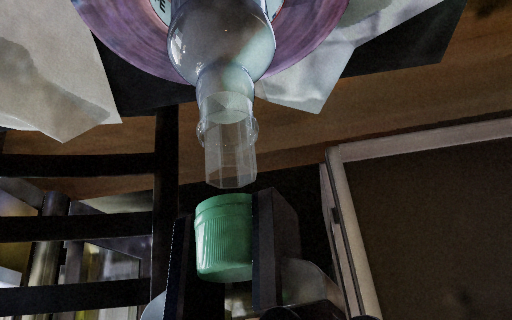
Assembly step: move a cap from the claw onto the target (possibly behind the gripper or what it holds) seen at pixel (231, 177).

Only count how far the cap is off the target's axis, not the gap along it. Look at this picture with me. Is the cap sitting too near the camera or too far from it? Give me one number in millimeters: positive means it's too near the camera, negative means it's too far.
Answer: +4.8 mm

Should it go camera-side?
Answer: No.
